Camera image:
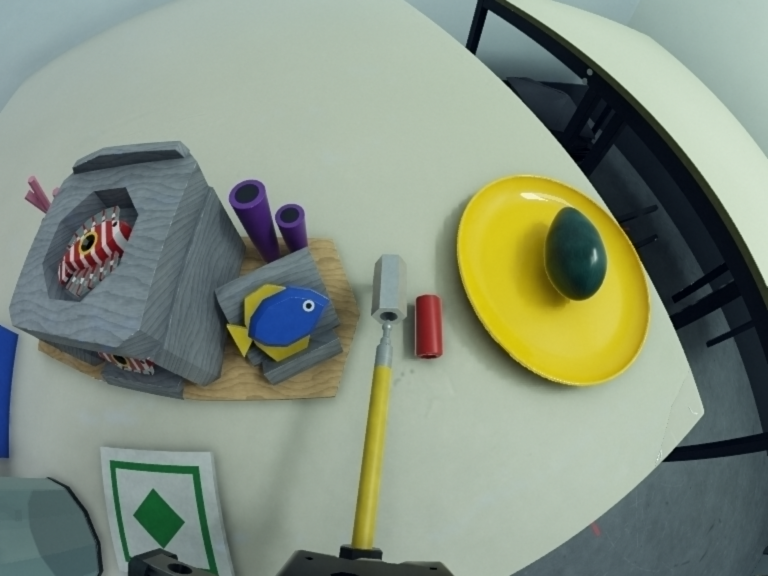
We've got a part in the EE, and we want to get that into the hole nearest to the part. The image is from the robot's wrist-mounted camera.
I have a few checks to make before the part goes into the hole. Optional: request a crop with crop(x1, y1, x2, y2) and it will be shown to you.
crop(330, 270, 430, 370)
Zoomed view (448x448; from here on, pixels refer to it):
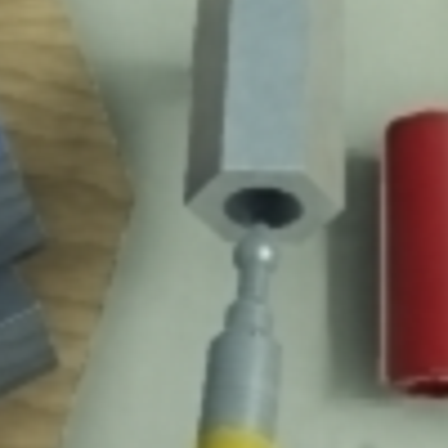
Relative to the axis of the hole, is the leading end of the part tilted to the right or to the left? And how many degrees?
3° right
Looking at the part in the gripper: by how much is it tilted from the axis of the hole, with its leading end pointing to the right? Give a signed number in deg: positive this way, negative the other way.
3
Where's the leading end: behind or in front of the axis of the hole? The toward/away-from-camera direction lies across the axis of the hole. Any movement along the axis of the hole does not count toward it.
In front
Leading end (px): [260, 226]
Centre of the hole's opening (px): [263, 208]
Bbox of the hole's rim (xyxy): [222, 186, 303, 229]
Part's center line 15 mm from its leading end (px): [248, 331]
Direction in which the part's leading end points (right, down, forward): [0.10, -0.78, 0.61]
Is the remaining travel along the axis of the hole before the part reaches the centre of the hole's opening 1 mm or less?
No
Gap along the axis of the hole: 6 mm
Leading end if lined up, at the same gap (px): [261, 249]
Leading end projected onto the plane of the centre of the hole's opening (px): [261, 184]
